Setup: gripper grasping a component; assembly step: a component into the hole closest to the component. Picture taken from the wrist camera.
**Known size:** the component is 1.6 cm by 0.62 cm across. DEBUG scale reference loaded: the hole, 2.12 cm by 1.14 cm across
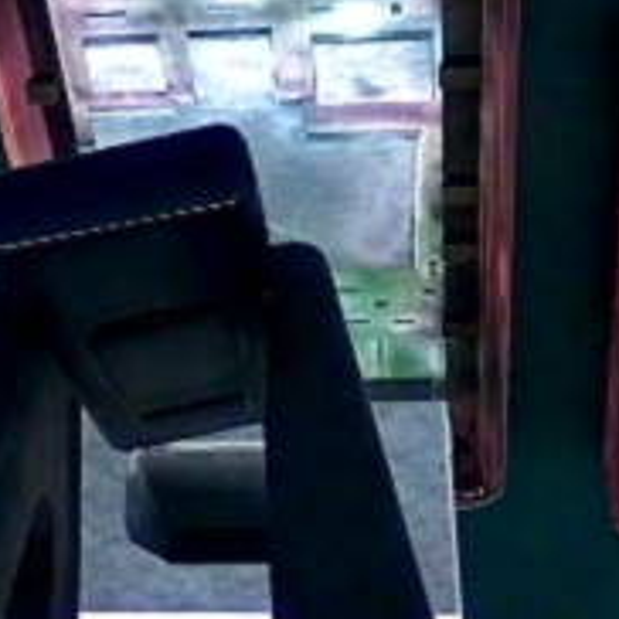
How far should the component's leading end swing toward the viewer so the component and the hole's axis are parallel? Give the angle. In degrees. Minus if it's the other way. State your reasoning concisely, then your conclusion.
Leading end at (200, 406)
30 mm back along its center line: (149, 280)
If it were straight, that would be at (144, 238)
The difference has a component of 40.1 px toward the viewer
At about 13.97 px/mm, that's 40.1 / 13.97 = 2.9 mm
Its back end leans asin(2.9 / 30) = 6° that way, so its leading end points away from the viewer
So: +6
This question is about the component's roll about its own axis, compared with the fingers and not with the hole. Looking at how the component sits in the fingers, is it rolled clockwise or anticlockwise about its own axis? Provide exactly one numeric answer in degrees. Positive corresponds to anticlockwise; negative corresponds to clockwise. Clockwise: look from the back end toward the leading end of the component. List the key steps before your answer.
Across its leading end, its midline runs from (104, 427) to (297, 386)
Square in the fingers, that would run from (103, 408) to (299, 404)
So it's rolled about 11° anticlockwise
So: +11
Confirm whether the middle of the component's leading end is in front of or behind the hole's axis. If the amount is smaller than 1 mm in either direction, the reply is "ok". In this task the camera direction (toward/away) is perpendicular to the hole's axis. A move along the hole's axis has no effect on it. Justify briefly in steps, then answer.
Leading end at (200, 406), hole at (236, 501)
Gap along the axis ≈ 23.5 mm
Pushed straight in, it lands at (231, 498)
Its miss has a component of 4.2 px away from the viewer
Scale that way ≈ 10.69 px/mm
Offset = 4.2 / 10.69 = 0.4 mm
So: ok
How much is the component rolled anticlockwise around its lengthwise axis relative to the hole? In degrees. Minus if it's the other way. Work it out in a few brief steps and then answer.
Across its leading end, its midline runs from (104, 427) to (297, 386)
Matched to the hole, that would run from (103, 408) to (299, 405)
So it's rolled about 11° anticlockwise
So: +11
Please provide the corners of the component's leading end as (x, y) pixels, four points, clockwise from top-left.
(99, 395), (290, 353), (305, 418), (109, 460)
